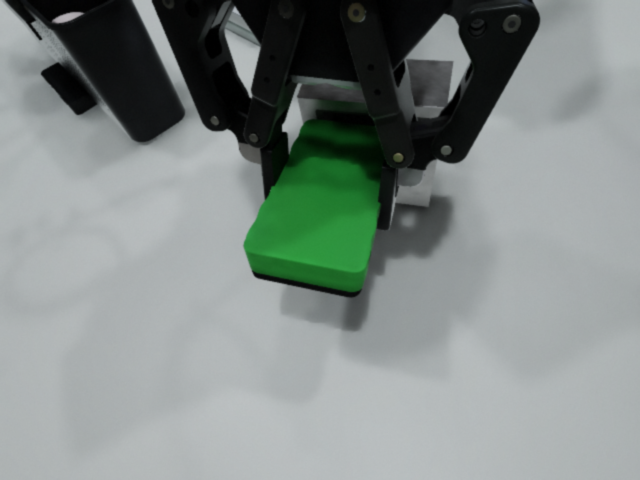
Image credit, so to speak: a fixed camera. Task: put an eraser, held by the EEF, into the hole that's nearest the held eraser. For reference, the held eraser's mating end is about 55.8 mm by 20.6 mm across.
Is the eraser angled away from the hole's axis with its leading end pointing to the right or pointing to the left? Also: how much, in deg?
3° right
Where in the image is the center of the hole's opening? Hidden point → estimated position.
(371, 130)
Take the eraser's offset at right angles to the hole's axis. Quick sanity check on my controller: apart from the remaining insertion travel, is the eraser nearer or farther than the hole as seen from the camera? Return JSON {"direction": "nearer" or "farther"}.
{"direction": "farther"}
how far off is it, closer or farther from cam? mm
farther, 6.2 mm
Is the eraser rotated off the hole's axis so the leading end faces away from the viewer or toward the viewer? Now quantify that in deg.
11° away
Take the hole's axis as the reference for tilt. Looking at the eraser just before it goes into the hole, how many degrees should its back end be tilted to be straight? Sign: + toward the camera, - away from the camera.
-11°
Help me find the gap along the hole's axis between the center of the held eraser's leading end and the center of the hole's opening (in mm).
3.2
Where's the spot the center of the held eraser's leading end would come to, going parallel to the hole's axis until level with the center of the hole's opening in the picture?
(352, 133)
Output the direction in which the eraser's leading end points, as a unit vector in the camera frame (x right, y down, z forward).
[0.27, -0.75, 0.60]
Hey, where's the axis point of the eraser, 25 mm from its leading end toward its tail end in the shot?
(341, 163)
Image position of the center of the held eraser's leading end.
(351, 136)
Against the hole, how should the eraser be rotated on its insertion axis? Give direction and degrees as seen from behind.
Anticlockwise 2°
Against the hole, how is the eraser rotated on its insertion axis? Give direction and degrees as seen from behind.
Clockwise 2°
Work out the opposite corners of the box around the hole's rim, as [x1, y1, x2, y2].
[322, 112, 423, 146]
